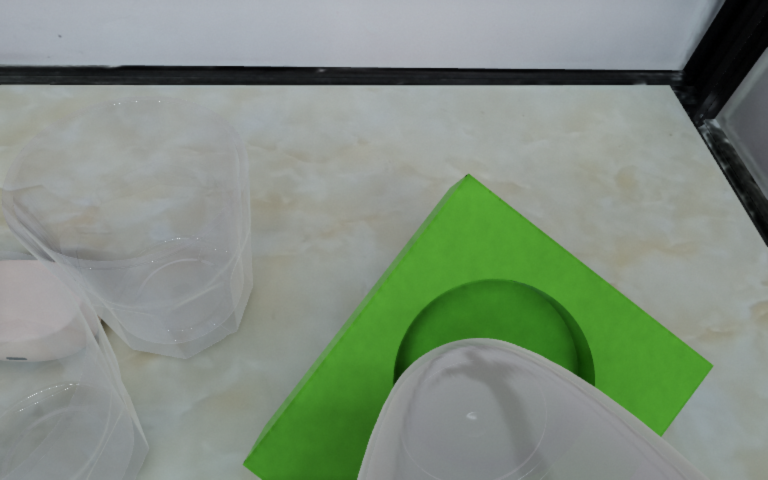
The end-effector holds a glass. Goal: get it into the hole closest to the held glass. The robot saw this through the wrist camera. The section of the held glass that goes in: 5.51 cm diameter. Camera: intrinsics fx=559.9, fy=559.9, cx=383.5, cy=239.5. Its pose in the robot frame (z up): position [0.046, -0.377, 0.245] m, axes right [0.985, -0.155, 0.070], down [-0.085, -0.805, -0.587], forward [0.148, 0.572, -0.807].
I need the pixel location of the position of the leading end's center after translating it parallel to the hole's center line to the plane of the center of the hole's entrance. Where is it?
[467, 410]
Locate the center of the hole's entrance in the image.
[494, 380]
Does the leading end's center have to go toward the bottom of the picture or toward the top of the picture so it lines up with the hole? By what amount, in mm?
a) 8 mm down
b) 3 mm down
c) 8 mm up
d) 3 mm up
c
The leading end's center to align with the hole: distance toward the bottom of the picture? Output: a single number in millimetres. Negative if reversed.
-8
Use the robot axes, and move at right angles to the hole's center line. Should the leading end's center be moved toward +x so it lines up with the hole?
yes
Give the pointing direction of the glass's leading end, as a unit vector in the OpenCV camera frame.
[-0.05, -0.26, 0.96]
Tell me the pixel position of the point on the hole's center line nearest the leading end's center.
[502, 388]
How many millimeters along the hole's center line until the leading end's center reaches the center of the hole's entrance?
9 mm
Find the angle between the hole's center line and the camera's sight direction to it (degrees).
18.0°
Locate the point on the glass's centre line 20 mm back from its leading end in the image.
[490, 468]
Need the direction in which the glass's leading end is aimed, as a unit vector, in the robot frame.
[0.11, 0.77, -0.63]
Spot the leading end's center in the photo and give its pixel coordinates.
[473, 419]
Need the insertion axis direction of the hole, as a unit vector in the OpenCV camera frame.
[-0.03, 0.03, 1.00]
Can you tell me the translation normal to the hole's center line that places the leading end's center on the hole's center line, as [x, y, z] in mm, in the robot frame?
[8.6, 5.7, 5.0]
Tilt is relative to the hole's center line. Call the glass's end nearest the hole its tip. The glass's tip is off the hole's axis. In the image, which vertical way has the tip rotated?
Up
